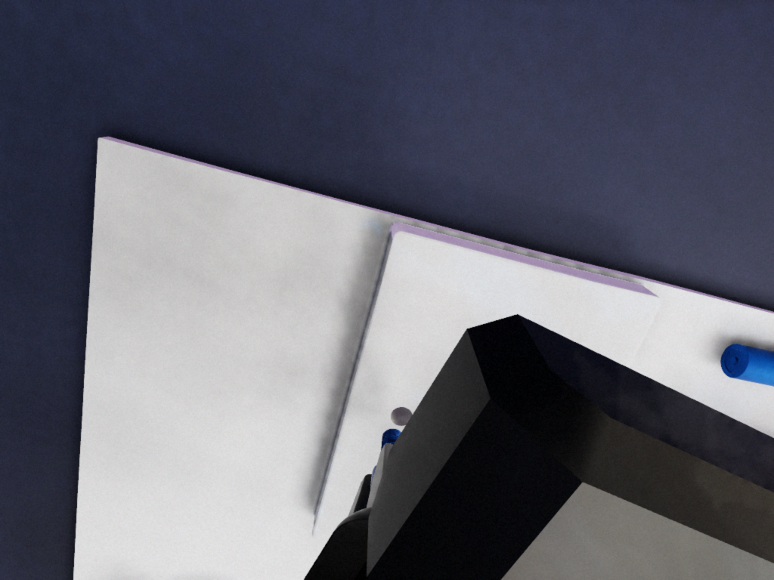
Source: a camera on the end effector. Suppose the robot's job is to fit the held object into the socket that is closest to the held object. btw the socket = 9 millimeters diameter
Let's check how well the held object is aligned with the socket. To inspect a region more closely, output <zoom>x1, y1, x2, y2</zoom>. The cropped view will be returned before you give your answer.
<zoom>340, 390, 440, 490</zoom>
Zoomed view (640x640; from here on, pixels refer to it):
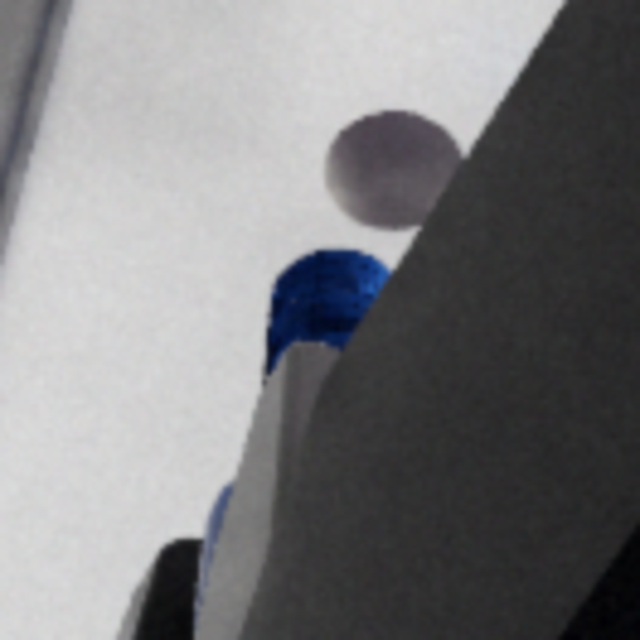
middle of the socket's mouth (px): (394, 171)
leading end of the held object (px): (336, 298)
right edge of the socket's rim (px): (464, 168)
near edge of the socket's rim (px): (391, 112)
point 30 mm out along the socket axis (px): (413, 487)
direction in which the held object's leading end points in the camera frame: [0.06, -0.37, 0.93]
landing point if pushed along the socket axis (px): (332, 164)

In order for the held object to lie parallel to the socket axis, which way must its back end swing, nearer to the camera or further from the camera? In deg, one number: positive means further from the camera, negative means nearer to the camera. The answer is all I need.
-1

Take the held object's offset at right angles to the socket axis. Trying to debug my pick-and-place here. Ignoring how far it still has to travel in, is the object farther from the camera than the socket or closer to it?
Closer
